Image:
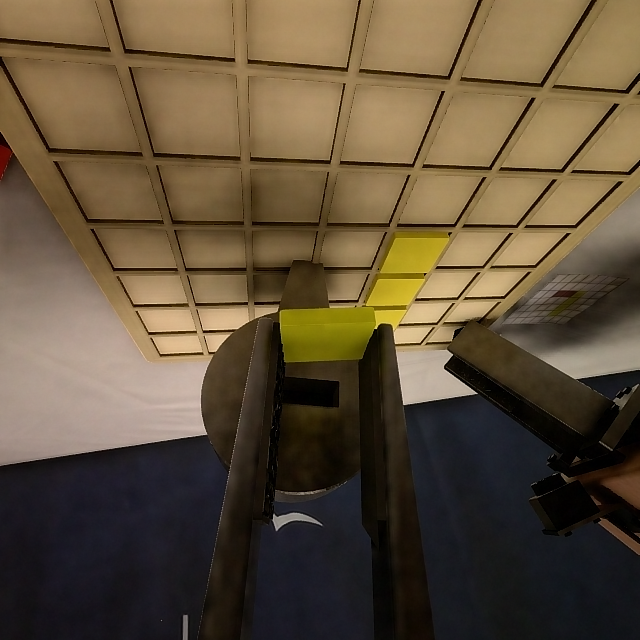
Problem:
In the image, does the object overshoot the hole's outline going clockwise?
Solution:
No.
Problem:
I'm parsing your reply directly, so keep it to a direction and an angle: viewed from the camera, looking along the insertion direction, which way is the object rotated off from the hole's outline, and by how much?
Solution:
counterclockwise 6°
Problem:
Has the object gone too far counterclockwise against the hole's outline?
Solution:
Yes
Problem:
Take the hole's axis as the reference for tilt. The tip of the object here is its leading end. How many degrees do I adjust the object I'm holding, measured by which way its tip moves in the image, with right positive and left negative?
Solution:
-5°
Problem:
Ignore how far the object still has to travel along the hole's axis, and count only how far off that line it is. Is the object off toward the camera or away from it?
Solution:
away
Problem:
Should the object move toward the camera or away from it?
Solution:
toward
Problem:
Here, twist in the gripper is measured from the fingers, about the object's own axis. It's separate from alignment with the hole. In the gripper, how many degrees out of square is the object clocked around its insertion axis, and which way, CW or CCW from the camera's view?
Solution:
6° CCW
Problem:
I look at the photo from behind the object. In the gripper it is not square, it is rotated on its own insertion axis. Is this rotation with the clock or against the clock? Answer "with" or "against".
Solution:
against
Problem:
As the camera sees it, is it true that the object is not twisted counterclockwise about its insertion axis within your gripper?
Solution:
No
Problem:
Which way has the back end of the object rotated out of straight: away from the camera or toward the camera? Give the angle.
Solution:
Toward the camera, 3°
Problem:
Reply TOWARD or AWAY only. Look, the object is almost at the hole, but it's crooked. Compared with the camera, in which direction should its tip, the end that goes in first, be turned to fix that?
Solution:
TOWARD
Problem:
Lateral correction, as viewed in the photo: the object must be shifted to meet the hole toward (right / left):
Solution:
Left
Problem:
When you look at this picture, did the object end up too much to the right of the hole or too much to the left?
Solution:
right
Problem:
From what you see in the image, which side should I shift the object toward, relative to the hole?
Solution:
The left
